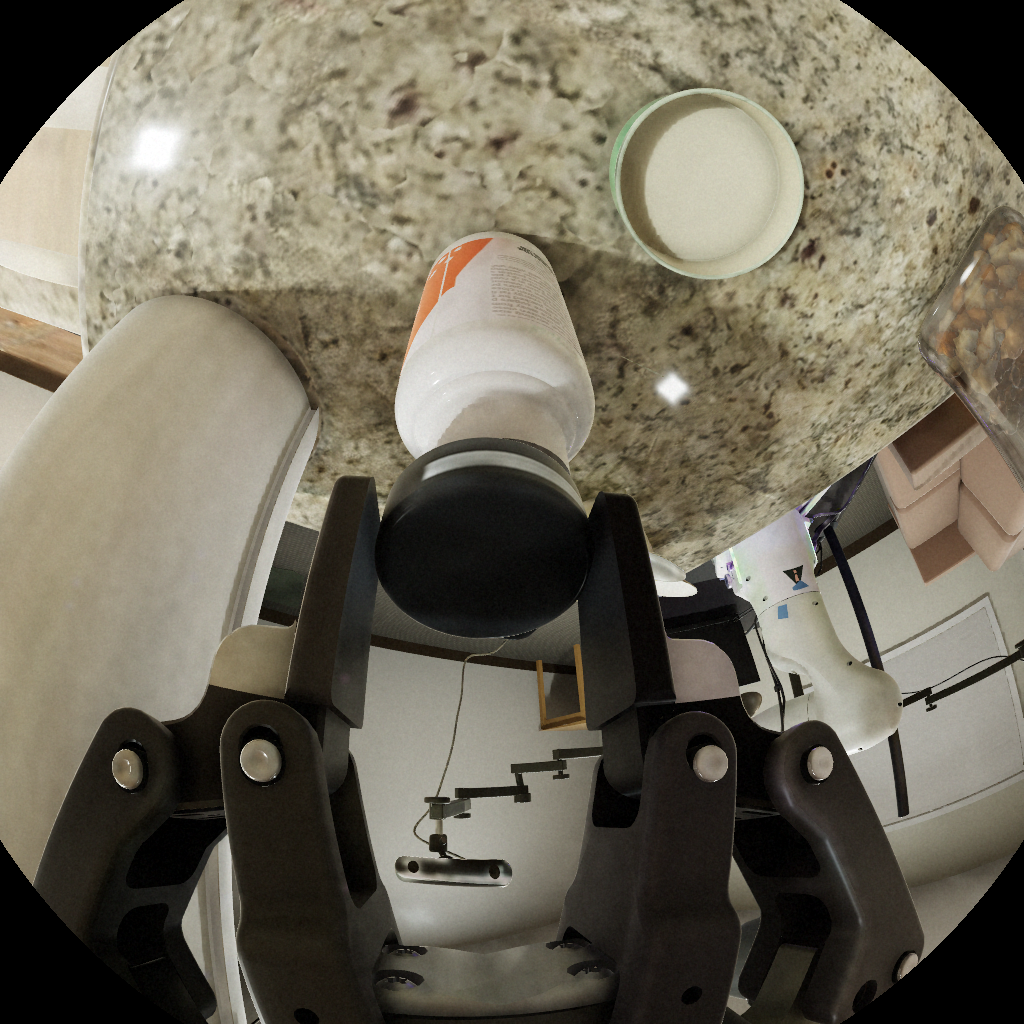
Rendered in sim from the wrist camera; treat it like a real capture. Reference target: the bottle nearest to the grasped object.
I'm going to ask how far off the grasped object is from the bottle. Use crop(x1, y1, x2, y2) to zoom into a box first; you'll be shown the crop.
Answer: crop(300, 370, 630, 700)
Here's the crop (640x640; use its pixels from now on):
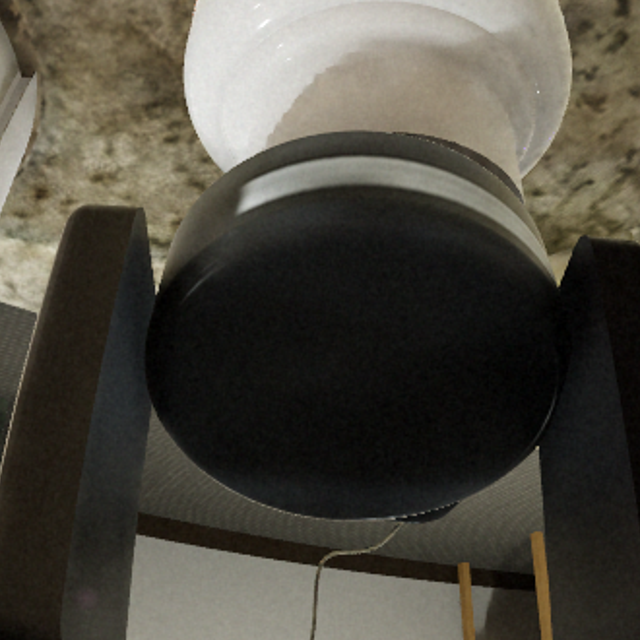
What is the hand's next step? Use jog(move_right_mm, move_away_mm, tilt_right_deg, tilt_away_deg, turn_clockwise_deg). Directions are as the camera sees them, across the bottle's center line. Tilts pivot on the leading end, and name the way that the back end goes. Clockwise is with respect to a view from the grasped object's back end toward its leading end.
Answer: jog(3.0, -0.6, -1, 18, 0)
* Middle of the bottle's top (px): (383, 235)
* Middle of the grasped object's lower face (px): (357, 302)
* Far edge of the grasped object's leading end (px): (363, 433)
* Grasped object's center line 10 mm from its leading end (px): (359, 368)
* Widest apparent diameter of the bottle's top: 287 px
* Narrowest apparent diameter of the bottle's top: 181 px
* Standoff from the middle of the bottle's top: 8.3 mm
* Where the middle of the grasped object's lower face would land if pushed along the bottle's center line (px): (356, 239)
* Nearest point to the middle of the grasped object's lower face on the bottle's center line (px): (386, 298)
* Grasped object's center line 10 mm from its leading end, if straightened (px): (358, 388)
